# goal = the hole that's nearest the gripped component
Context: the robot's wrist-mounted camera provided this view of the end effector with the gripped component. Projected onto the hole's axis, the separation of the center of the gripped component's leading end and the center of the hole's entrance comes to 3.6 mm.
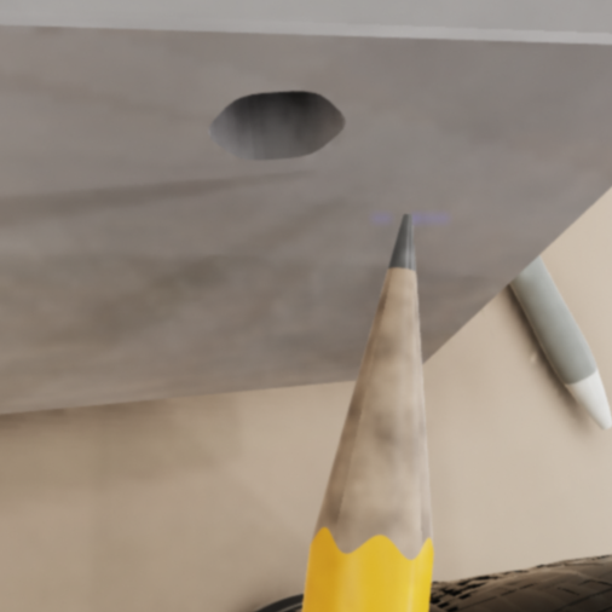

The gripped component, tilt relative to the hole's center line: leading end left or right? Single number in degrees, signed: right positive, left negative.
+15

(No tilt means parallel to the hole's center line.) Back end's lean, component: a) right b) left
b

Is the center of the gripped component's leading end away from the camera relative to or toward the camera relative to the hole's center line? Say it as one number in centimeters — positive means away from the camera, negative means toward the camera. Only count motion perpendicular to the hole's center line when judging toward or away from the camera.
+0.67

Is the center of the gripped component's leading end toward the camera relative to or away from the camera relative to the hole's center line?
Away

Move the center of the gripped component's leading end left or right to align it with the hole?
Left

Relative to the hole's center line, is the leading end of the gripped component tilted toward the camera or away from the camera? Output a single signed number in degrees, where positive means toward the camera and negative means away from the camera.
+6

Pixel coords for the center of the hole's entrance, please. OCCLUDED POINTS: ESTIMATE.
[277, 127]

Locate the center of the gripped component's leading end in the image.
[407, 213]

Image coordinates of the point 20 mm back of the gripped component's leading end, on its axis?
[373, 539]

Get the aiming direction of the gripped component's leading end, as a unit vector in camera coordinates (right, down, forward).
[0.10, -0.97, 0.23]

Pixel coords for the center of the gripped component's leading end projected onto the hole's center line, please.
[284, 183]

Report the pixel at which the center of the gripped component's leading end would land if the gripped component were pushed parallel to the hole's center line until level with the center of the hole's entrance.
[399, 163]
